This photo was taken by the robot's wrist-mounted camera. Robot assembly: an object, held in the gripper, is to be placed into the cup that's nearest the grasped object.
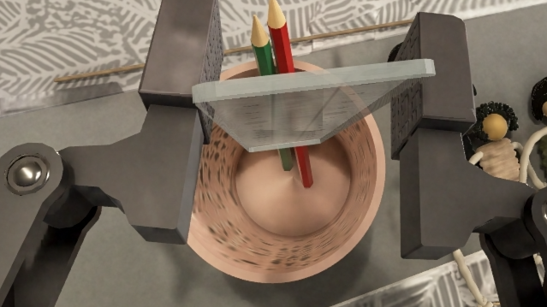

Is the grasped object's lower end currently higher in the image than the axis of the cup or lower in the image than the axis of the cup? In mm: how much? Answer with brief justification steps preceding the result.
Leading end at (284, 145), cup at (274, 166)
Gap along the axis ≈ 2.1 mm
Pushed straight in, it lands at (285, 146)
Its miss has a component of 19.7 px toward the top of the picture
Scale that way ≈ 2.4 px/mm
Offset = 19.7 / 2.4 = 8.2 mm
Final answer: Higher, 8.2 mm

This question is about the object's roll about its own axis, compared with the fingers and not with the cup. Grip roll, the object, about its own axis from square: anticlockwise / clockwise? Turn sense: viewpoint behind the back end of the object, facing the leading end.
Anticlockwise

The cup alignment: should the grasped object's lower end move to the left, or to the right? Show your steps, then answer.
Leading end at (284, 145), cup at (274, 166)
Gap along the axis ≈ 2.1 mm
Pushed straight in, it lands at (285, 146)
Its miss has a component of 10.6 px to the right
Scale that way ≈ 2.38 px/mm
Offset = 10.6 / 2.38 = 4.5 mm
Final answer: Left

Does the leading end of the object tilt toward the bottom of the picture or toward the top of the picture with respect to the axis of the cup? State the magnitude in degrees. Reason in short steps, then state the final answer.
Leading end at (284, 145)
50 mm back along its center line: (288, 138)
If it were straight, that would be at (272, 131)
The difference has a component of 7.0 px toward the bottom of the picture
At about 3.05 px/mm, that's 7.0 / 3.05 = 2.3 mm
Its back end leans asin(2.3 / 50) = 3° that way, so its leading end points toward the top of the picture
Final answer: Up, 3 degrees

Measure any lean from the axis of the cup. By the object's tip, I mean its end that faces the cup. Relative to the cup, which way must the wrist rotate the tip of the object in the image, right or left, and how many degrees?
Right, 6 degrees

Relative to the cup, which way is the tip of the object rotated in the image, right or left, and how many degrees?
Left, 6 degrees
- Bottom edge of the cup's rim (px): (271, 274)
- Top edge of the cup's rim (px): (276, 66)
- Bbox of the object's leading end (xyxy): [250, 139, 318, 152]
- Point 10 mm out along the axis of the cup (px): (271, 164)
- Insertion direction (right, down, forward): [0.00, 0.21, 0.98]
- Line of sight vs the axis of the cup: 7 degrees
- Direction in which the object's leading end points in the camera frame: [-0.11, 0.16, 0.98]
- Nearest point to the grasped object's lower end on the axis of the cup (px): (273, 165)
